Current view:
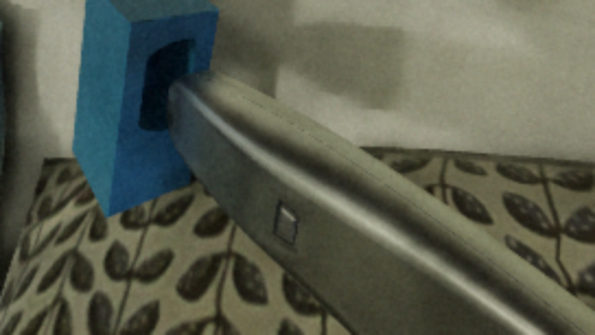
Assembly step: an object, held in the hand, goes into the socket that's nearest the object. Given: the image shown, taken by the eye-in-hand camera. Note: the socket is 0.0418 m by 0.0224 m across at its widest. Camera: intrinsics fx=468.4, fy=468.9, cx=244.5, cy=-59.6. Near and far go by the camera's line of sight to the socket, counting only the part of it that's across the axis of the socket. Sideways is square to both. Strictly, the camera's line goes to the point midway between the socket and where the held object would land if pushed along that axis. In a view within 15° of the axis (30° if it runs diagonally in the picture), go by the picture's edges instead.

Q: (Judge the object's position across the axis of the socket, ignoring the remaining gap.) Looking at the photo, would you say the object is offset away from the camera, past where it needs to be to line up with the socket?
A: Yes
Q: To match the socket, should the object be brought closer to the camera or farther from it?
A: Closer
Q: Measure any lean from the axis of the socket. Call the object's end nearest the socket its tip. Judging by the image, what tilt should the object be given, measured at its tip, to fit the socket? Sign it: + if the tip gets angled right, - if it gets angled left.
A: 6°
